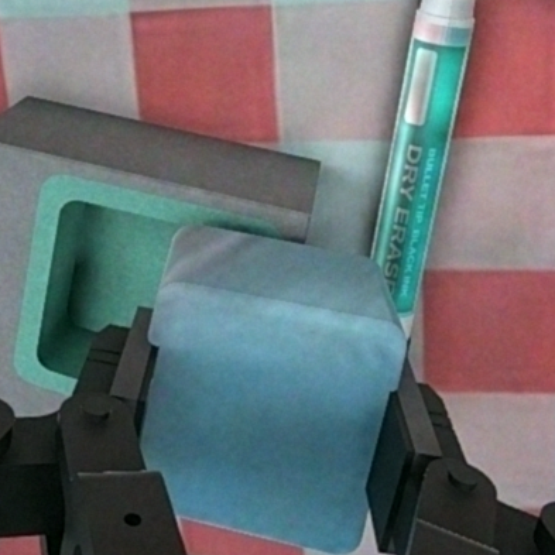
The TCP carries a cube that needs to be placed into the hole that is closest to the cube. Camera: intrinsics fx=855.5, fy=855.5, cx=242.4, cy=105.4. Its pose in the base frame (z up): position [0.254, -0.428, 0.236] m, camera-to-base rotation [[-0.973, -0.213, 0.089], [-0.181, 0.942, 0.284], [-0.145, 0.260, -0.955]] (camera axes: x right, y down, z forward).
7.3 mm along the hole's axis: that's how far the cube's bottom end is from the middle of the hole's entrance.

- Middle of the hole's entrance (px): (142, 312)
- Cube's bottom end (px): (259, 337)
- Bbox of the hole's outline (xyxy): [33, 195, 262, 423]
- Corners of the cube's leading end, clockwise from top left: (174, 217), (386, 258), (340, 449), (138, 411)
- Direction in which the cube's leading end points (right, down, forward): [0.02, -0.20, 0.98]
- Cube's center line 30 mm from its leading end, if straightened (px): (241, 409)
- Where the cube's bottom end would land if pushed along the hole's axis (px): (262, 322)
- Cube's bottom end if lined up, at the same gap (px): (135, 326)

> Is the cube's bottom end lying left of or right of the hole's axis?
Right

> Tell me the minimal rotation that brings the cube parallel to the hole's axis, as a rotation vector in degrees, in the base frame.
[-5, 6, 0]

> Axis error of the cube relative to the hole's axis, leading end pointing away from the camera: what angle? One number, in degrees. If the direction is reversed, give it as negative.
+6

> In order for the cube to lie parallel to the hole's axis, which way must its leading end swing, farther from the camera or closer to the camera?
Closer

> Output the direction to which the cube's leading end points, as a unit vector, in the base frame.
[0.11, 0.09, -0.99]

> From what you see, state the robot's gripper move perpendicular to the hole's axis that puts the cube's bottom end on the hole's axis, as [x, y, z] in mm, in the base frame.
[30.9, 5.6, 0.0]

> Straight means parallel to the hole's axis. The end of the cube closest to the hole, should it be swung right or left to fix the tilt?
It should be swung right.

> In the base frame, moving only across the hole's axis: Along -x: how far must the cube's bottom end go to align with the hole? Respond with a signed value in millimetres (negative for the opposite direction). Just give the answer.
-30.9

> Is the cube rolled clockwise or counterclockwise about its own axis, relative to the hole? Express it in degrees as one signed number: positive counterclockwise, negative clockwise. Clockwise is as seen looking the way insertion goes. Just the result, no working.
0
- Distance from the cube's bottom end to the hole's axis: 31.4 mm
